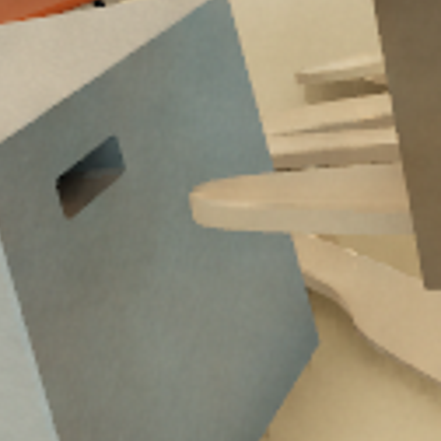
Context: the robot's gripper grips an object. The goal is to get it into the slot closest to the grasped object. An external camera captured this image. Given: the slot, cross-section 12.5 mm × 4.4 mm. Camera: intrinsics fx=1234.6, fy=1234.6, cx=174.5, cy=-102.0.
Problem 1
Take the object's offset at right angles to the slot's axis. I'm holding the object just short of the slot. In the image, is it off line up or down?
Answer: down
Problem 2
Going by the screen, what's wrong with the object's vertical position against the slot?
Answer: It's low
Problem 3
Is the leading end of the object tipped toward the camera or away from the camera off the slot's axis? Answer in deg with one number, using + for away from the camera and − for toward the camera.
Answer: -8
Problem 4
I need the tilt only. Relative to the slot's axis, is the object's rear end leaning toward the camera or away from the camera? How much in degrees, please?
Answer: away, 8 degrees
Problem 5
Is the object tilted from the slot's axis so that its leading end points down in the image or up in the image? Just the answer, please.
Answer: up
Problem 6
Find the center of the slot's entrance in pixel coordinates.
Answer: (92, 175)
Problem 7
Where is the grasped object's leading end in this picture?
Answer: (193, 203)
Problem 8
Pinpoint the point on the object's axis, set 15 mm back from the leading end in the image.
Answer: (348, 198)
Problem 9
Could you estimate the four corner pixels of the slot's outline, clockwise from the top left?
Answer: (54, 180), (115, 132), (126, 171), (66, 223)
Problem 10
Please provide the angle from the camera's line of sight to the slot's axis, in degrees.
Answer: 57 degrees
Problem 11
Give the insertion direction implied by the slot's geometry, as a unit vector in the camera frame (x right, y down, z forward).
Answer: [-0.87, 0.19, 0.46]
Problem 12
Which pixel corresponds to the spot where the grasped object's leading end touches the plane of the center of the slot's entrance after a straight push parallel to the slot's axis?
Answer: (92, 212)
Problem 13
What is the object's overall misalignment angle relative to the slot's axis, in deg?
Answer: 9 degrees
